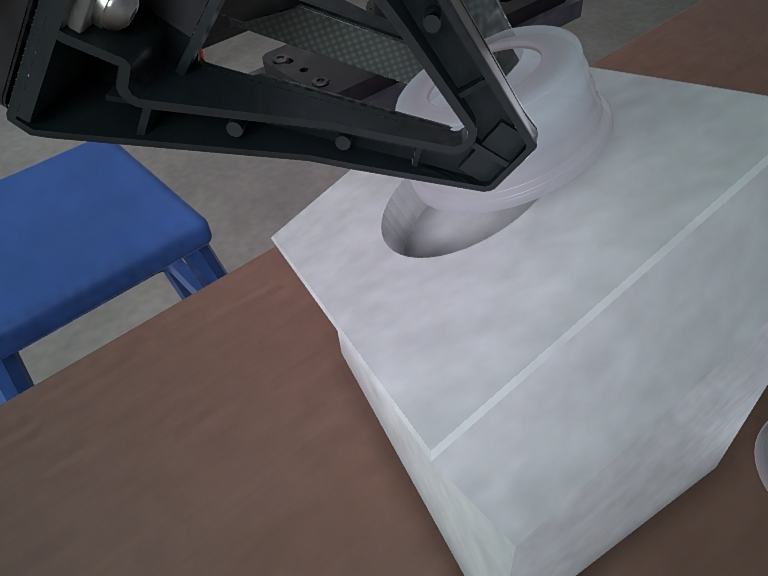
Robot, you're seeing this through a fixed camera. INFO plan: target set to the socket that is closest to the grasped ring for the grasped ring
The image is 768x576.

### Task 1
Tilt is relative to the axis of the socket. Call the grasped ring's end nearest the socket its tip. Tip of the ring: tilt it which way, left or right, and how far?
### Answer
8° to the right
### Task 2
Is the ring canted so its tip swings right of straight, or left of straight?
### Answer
Left
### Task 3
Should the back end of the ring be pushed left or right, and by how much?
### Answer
Left, 8°
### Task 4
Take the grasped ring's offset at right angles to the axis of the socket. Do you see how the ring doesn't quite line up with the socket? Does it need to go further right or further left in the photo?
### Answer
It needs to go further left.
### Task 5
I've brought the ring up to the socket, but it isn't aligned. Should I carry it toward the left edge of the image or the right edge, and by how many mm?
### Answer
The left edge, 11.7 mm
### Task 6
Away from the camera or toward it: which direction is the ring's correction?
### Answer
Away from the camera.
